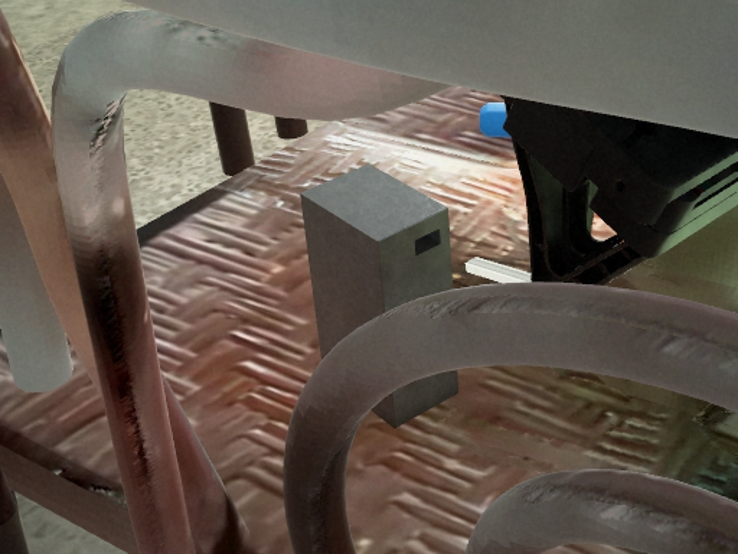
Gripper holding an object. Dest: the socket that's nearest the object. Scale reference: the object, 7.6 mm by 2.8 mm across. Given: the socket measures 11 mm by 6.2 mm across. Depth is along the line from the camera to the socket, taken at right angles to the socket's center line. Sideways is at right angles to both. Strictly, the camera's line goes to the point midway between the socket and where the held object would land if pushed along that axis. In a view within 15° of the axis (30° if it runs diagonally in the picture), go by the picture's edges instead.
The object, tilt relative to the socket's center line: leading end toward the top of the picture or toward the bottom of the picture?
down
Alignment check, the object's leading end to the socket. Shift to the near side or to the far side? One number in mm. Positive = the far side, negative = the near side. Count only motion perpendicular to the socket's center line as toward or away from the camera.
-3.9
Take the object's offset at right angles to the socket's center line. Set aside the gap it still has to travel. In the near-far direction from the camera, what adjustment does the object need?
Move it nearer the camera.
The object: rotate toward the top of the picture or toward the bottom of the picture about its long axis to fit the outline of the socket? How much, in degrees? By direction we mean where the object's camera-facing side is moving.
up, 1 deg
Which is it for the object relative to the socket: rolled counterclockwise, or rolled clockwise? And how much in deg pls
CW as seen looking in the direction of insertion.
counterclockwise, 1 deg
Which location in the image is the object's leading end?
[470, 264]
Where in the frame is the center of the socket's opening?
[427, 242]
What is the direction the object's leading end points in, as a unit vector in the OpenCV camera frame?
[-0.66, -0.23, 0.72]
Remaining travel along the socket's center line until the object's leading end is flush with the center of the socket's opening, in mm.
17.7 mm
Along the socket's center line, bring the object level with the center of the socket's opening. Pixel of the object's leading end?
[436, 243]
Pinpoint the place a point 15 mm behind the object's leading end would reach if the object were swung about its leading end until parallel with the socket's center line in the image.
[501, 282]
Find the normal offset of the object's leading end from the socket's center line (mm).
4.1 mm
